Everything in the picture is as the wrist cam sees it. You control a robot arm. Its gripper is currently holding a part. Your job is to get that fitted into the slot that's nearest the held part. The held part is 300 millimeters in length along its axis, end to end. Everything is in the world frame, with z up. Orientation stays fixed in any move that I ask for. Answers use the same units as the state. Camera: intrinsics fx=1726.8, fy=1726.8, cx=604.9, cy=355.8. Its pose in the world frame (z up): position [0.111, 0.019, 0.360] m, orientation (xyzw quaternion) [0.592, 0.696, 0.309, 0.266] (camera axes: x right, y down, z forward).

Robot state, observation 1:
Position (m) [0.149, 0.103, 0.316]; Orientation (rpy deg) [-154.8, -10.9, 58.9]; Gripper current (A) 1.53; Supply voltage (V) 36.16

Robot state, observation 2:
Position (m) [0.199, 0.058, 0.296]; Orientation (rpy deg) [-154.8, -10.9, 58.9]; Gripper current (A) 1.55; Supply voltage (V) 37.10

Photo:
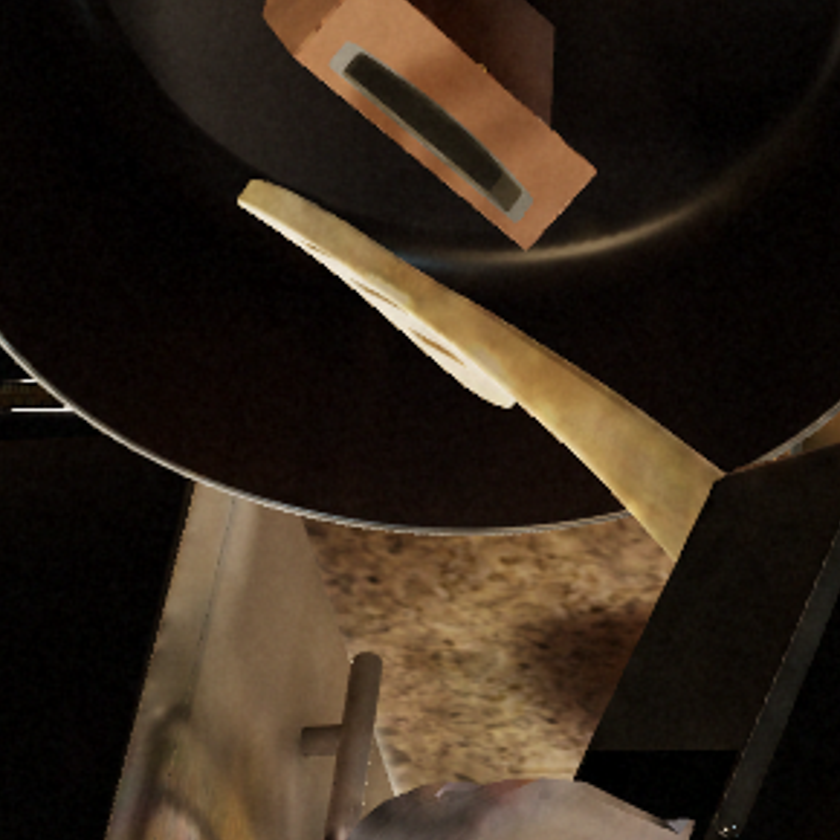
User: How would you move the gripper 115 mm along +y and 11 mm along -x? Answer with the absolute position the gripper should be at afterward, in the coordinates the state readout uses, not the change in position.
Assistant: [0.188, 0.173, 0.296]
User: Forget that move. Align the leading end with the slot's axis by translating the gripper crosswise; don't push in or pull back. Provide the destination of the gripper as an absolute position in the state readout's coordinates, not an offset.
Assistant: [0.176, 0.075, 0.279]
